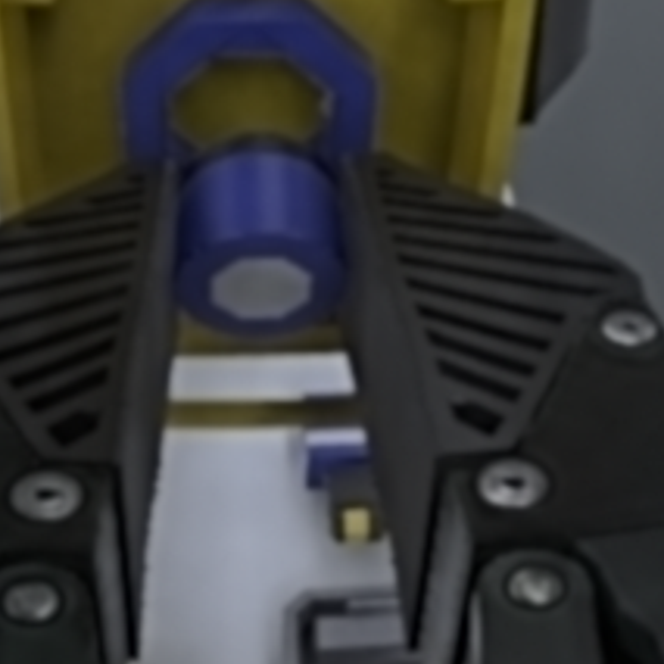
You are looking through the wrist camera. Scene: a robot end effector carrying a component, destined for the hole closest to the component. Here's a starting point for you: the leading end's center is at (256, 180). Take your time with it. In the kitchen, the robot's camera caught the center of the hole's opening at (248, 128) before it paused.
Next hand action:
Swing the component's back end 7 degrees towards the camera, pivoting on its leading end. Shift the component 1 mm left and 4 mm towards the camera. Then guide it straight in.
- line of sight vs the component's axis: 46 degrees
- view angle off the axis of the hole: 36 degrees
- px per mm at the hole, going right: 7.1
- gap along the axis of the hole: 7 mm
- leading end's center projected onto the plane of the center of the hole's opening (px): (254, 149)
